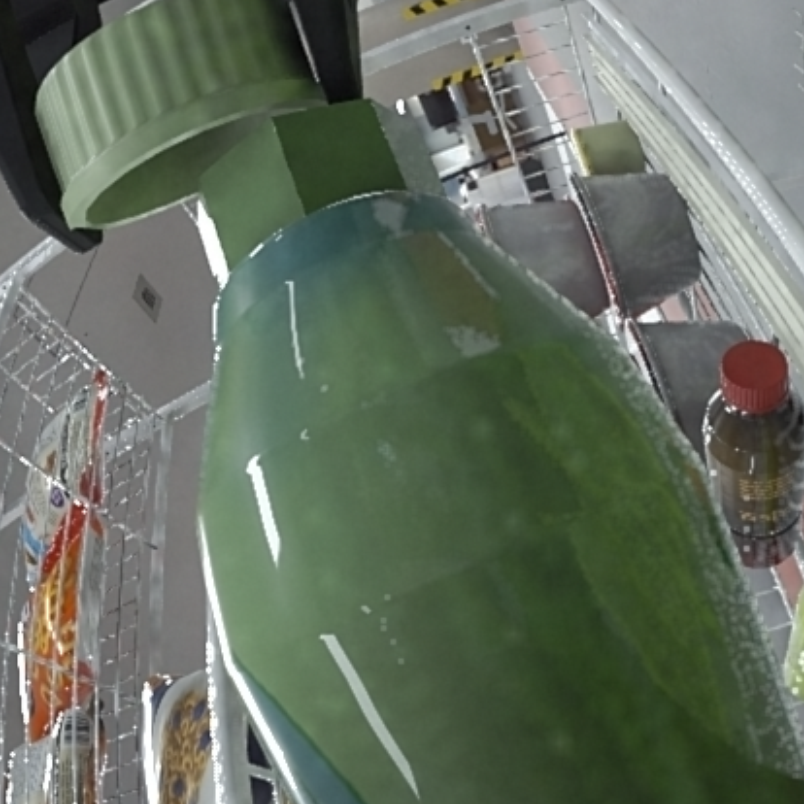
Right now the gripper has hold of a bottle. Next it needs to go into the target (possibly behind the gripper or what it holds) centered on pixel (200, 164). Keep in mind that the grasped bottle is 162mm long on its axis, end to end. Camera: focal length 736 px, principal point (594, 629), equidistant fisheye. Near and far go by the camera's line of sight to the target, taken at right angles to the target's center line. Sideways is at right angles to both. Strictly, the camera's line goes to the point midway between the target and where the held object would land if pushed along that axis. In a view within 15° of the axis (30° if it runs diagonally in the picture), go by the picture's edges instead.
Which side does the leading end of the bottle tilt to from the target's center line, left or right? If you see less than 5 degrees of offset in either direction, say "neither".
neither
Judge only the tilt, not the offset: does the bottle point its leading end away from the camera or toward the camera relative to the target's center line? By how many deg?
Away, 21.4 degrees
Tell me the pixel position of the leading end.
(305, 173)
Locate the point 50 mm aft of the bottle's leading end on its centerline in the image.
(469, 578)
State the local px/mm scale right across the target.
9.0
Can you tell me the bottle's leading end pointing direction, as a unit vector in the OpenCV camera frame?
[-0.38, -0.91, -0.17]
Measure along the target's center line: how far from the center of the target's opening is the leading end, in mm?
7 mm
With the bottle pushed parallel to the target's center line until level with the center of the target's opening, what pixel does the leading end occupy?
(286, 124)
